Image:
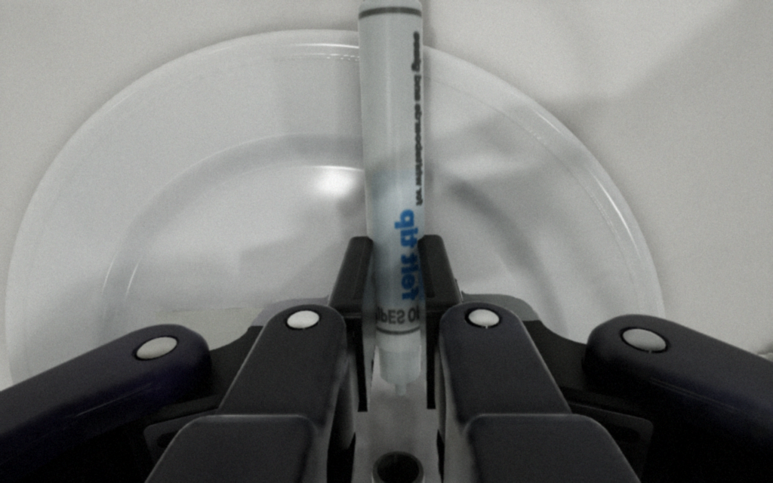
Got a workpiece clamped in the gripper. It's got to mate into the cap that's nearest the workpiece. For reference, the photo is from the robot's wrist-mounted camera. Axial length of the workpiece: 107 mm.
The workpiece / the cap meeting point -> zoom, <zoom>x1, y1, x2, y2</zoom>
<zoom>240, 193, 530, 483</zoom>
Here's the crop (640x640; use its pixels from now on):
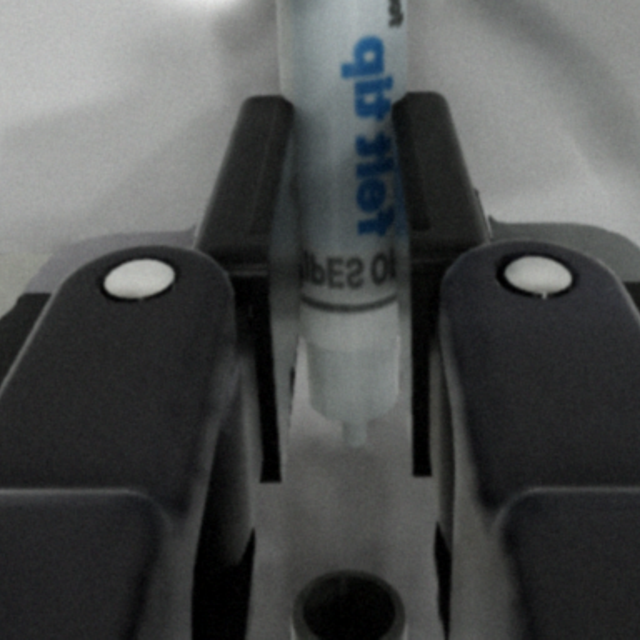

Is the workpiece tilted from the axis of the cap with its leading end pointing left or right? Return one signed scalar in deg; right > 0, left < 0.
1

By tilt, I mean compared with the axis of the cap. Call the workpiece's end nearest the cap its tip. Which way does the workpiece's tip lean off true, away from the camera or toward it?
Away

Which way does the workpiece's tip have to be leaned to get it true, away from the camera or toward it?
Toward

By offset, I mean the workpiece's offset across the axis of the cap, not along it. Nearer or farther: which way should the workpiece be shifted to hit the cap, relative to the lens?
Nearer

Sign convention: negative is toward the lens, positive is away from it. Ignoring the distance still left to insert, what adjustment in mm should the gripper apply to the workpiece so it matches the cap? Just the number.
-3.4

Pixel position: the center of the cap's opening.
(348, 609)

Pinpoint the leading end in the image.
(354, 444)

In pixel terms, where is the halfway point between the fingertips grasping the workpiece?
(346, 177)

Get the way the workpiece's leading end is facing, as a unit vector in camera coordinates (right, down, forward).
[0.03, 0.95, 0.31]

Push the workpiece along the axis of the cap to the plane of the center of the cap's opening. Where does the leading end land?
(354, 590)
